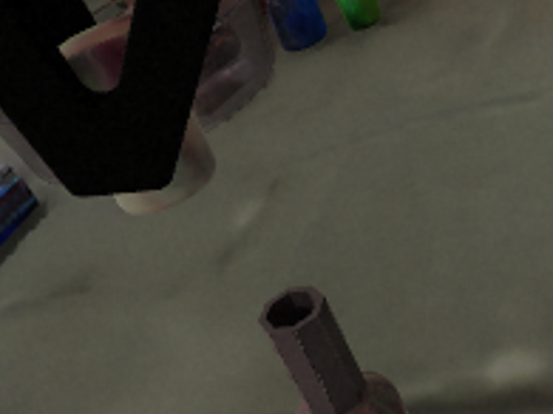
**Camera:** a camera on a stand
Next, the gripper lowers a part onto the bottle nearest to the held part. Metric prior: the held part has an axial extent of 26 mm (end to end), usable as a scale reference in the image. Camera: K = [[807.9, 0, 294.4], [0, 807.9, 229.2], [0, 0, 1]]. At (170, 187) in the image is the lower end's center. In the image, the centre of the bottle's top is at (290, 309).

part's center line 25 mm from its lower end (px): (97, 41)
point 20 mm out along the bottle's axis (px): (245, 221)
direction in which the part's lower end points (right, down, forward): [0.35, 0.81, 0.48]
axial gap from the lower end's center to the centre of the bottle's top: 32 mm
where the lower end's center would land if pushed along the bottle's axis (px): (251, 329)
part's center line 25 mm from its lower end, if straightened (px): (90, 46)
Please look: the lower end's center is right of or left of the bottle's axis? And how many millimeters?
left, 8 mm
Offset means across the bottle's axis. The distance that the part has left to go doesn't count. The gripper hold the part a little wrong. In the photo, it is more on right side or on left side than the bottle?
Left side
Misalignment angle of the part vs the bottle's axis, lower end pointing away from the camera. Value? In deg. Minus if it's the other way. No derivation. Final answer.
-2
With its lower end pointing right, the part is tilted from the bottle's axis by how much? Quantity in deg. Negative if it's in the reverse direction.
-3
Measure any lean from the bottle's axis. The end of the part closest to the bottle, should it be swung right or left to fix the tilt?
It should be swung right.
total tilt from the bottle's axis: 3°
